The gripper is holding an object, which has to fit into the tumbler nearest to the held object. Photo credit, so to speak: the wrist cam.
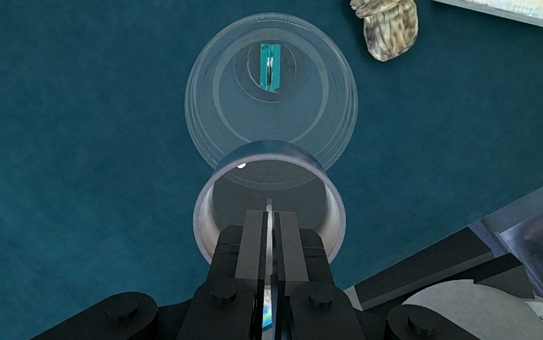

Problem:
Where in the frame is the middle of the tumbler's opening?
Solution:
x=270, y=111

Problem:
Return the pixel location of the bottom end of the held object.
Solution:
x=269, y=199

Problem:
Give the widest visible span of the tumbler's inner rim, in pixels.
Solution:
155

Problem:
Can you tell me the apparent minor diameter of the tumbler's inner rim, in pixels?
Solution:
151

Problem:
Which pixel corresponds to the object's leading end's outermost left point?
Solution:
x=207, y=199

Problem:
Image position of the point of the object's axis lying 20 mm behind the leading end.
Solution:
x=269, y=224

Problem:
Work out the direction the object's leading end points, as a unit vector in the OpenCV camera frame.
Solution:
[0.01, -0.37, 0.93]

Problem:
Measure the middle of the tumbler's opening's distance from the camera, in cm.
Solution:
13.5 cm

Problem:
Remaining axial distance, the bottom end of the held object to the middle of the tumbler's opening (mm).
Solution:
Unclear from nearly end-on: probably 0 to 11 mm. A look from the side would settle it.

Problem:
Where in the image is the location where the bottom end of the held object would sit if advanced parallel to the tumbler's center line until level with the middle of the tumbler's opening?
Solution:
x=269, y=198

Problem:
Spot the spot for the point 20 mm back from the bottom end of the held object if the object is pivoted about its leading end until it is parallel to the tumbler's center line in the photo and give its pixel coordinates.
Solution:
x=269, y=224

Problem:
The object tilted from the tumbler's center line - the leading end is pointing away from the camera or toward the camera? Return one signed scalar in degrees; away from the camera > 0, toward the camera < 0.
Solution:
0

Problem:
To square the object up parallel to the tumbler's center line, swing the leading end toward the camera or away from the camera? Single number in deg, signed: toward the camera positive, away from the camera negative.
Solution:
0

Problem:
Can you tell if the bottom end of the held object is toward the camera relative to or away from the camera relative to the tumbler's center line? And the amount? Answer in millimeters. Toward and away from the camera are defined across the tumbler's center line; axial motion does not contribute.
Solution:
33.5 mm away

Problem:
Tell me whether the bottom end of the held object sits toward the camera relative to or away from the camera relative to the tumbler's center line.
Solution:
away
